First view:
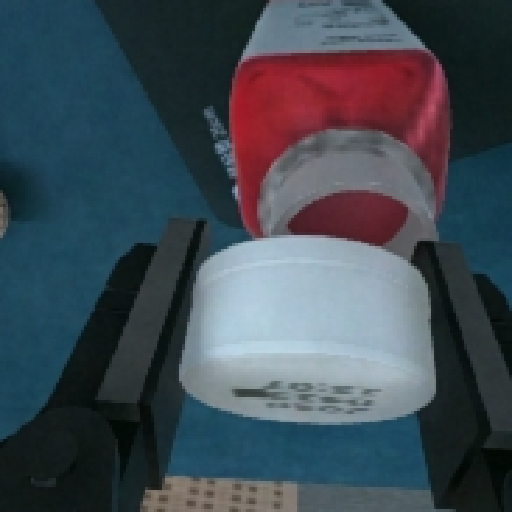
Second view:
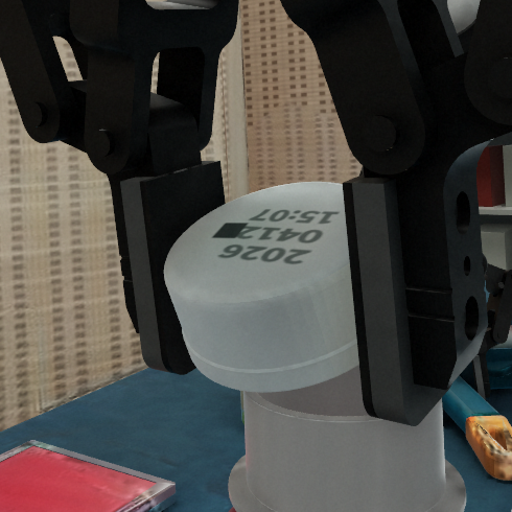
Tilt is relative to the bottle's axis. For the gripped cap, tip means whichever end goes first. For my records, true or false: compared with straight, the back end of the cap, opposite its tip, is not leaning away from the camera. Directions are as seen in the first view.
False

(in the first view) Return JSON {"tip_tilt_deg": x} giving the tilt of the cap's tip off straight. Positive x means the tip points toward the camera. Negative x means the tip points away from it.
{"tip_tilt_deg": 24}

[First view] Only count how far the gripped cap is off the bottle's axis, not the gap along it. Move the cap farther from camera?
Yes

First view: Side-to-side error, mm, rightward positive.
-8.4 mm

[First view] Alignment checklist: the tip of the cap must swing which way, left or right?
left

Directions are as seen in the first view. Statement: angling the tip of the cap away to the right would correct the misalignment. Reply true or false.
false
